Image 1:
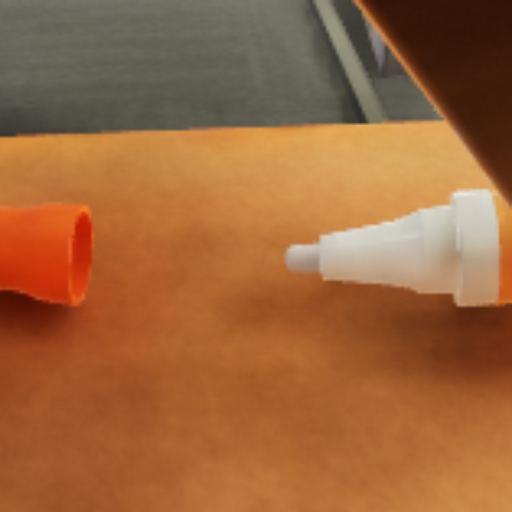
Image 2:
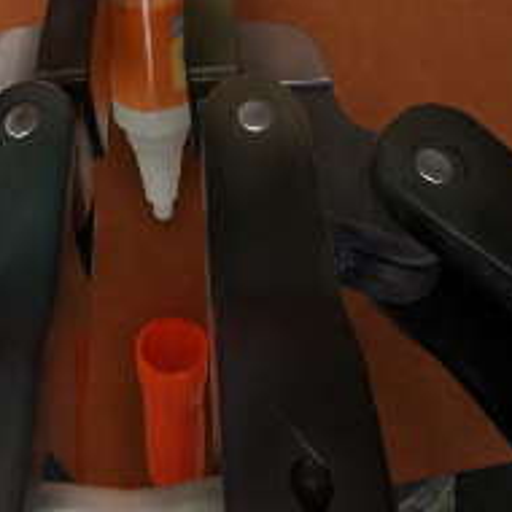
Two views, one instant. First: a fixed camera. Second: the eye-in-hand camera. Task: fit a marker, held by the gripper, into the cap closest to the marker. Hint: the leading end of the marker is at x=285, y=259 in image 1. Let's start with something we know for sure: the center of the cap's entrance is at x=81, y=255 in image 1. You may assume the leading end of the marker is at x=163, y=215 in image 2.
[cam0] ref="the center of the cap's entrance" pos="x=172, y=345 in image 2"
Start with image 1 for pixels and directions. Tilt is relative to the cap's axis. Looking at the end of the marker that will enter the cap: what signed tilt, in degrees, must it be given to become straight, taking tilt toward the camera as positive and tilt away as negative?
4°
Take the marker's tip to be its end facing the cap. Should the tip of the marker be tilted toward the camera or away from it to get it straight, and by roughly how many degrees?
Toward the camera, 4°
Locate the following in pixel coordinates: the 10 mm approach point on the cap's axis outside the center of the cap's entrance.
x=148, y=261
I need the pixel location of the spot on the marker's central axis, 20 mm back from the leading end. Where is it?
x=427, y=251
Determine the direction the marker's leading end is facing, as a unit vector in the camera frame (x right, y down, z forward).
[-0.99, 0.06, 0.13]
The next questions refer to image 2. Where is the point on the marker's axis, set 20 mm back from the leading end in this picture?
x=157, y=127
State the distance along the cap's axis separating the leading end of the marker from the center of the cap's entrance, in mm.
29.5
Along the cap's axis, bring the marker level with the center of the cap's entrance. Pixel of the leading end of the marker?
x=167, y=352
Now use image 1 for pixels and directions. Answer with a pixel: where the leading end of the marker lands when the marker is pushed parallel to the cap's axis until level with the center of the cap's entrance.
x=81, y=243
